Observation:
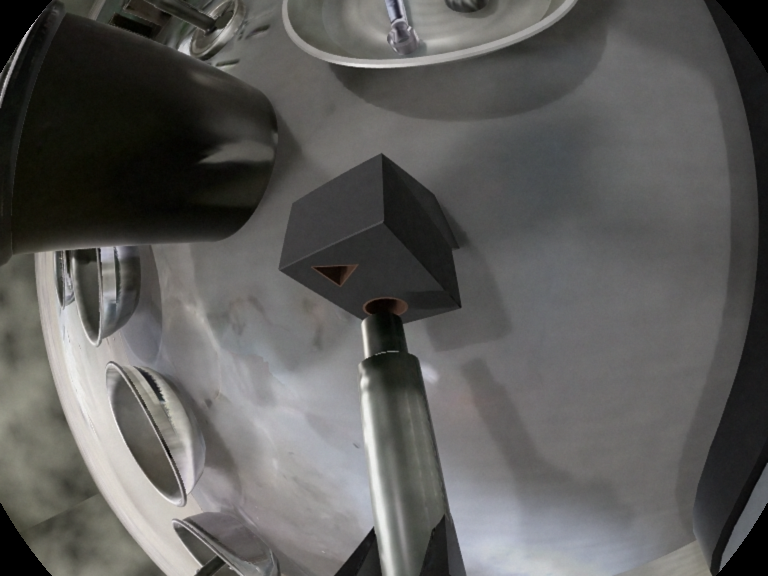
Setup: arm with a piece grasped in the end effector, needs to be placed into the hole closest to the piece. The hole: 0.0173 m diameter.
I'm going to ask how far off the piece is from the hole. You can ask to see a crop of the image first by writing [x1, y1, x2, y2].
[290, 250, 550, 510]
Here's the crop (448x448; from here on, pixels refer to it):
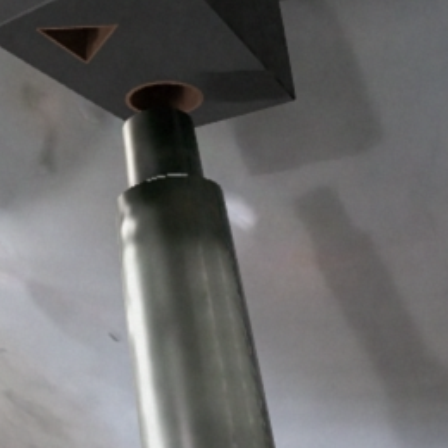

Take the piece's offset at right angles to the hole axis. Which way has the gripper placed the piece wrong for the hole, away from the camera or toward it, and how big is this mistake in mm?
Toward the camera, 5.4 mm.

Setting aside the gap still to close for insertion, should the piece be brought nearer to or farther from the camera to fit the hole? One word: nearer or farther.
farther

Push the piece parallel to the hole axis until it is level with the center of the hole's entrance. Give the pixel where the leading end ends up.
[157, 90]

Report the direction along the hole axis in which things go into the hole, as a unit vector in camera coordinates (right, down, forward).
[-0.03, -0.86, 0.50]

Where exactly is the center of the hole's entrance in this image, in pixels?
[164, 99]

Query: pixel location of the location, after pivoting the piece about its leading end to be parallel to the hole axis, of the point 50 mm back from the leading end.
[164, 352]

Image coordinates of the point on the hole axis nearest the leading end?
[165, 137]

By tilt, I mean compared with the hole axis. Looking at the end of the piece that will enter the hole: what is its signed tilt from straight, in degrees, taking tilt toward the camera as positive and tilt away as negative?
-11°

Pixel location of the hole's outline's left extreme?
[129, 100]

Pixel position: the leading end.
[158, 128]

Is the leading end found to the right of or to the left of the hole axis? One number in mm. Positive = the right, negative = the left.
-1.7

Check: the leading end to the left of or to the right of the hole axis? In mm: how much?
left, 1.7 mm

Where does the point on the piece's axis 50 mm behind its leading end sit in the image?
[191, 346]

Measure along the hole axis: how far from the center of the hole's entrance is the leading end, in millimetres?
10.1 mm

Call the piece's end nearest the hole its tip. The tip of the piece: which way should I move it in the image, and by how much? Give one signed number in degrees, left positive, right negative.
-6°

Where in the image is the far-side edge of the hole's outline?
[164, 114]
